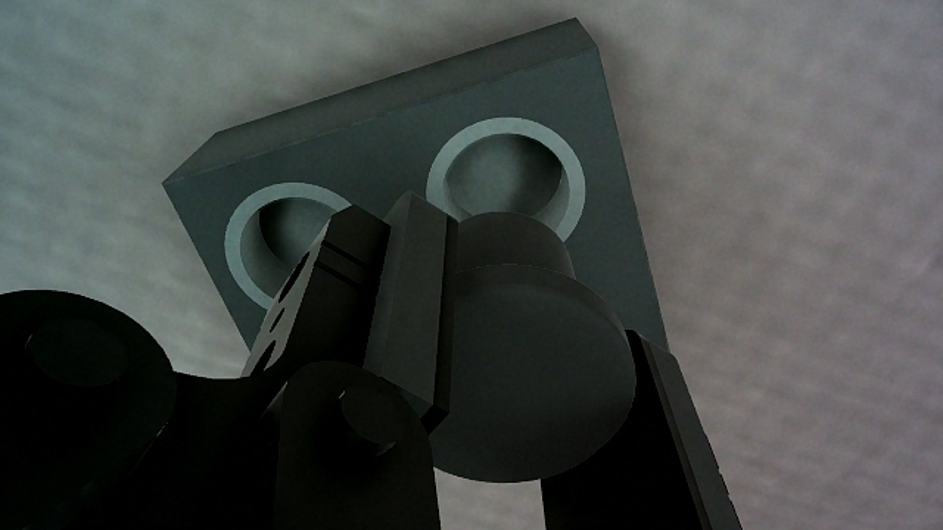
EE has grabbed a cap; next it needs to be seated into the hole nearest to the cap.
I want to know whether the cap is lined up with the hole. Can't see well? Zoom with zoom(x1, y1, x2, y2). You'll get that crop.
zoom(290, 20, 730, 460)
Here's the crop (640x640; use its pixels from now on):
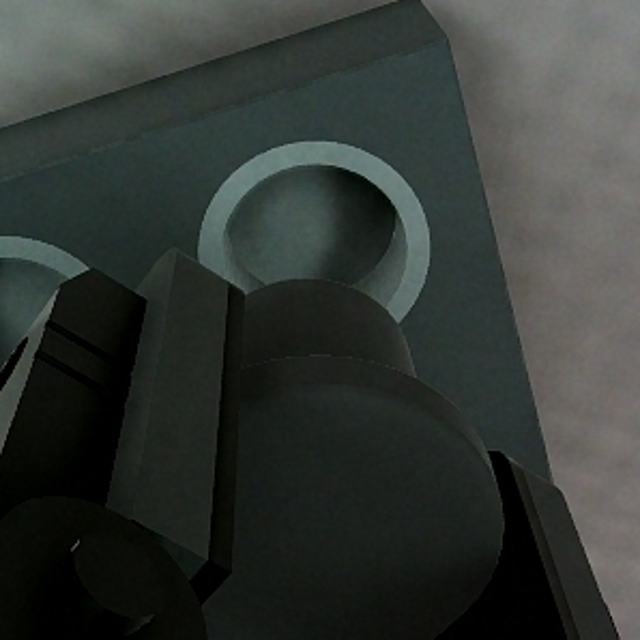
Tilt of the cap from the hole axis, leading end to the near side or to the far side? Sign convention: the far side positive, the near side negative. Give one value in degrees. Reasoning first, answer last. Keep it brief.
If it were straight, the cap would be seen about 27° from end-on
It's seen about 32° from end-on
Its tail end leans 32 - 27 = 5° to the far side, so its leading end points to the near side
=> -5
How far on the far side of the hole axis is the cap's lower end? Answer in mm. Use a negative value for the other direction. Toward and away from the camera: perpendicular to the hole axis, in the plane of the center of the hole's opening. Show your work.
Leading end at [304, 365], hole at [314, 254]
Gap along the axis ≈ 31.6 mm
Pushed straight in, it lands at [298, 252]
Its miss has a component of 3.0 px to the near side
Scale that way ≈ 7.38 px/mm
Offset = 3.0 / 7.38 = 0.4 mm
=> -0.4
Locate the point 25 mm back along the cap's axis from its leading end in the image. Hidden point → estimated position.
[314, 527]
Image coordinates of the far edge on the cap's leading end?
[310, 449]
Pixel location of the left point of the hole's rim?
[221, 261]
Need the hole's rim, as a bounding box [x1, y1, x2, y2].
[220, 164, 407, 338]
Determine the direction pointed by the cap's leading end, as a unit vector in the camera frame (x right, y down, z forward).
[0.00, -0.53, 0.85]
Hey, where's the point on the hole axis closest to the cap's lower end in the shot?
[323, 367]
